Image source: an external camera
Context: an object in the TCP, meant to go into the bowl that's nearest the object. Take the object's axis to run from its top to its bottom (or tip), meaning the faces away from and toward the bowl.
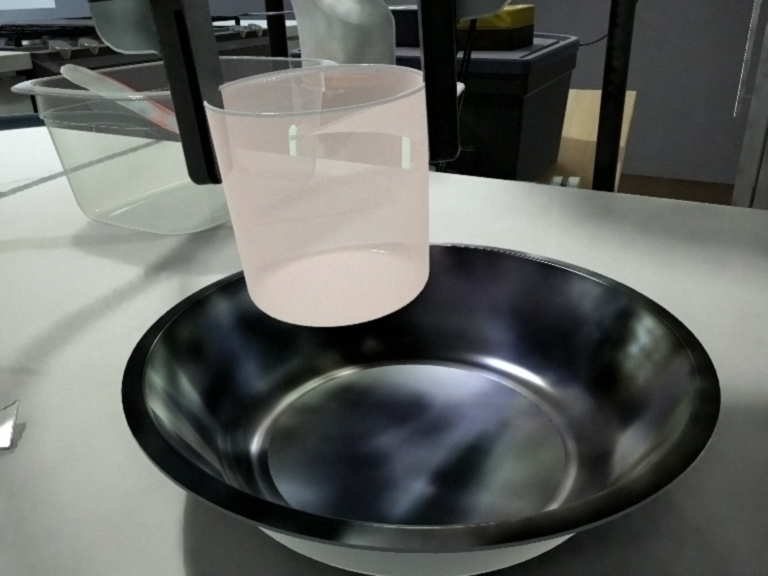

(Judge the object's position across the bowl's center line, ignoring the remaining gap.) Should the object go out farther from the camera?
No
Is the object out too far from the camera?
Yes
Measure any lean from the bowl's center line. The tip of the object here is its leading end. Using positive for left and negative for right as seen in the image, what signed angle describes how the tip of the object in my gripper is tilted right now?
-3.2°
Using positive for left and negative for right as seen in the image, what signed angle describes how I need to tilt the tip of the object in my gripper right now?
3.2°
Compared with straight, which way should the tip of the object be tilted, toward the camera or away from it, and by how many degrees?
Toward the camera, 3.7°
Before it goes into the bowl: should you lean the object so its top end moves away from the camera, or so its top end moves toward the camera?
away
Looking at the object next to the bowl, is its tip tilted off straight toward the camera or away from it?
Its tip is tilted off away from the camera.
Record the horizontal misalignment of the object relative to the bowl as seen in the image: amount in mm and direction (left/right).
17.7 mm left
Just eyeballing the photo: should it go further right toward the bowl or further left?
It should go further right.
